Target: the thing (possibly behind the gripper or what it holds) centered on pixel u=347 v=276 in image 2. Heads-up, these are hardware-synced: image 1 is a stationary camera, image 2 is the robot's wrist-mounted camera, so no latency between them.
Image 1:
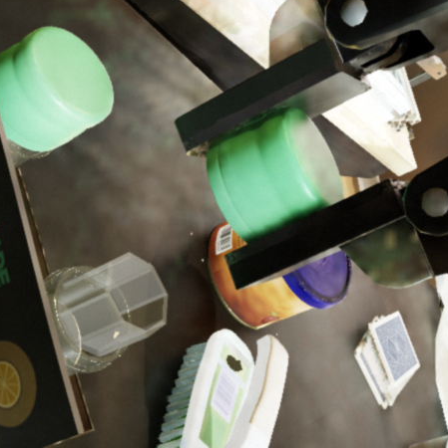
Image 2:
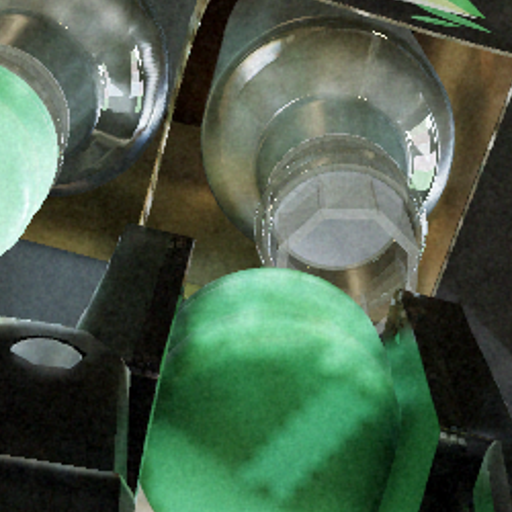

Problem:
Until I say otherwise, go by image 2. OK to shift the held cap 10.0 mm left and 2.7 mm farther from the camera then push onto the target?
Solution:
Not yet. That move goes the wrong way. Tilt the held cap's rear end 4° farther from the camera, pivoting on its leading end. Move the held cap 10.0 mm right and 2.7 mm farther from the camera. Then guide it straight on.

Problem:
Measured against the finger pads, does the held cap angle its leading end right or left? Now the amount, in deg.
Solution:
1° left
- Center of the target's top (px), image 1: [138, 293]
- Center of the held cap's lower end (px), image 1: [241, 194]
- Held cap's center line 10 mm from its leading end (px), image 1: [281, 175]
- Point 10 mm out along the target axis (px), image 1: [171, 279]
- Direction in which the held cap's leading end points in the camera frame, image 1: [-0.87, 0.38, 0.30]
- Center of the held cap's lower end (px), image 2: [269, 378]
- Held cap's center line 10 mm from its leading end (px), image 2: [269, 418]
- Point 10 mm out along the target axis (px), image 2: [351, 305]
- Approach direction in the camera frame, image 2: [-0.01, -0.40, 0.92]
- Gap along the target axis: 34.2 mm
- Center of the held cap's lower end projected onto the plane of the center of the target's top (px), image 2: [271, 262]
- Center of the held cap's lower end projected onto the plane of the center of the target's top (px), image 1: [122, 251]
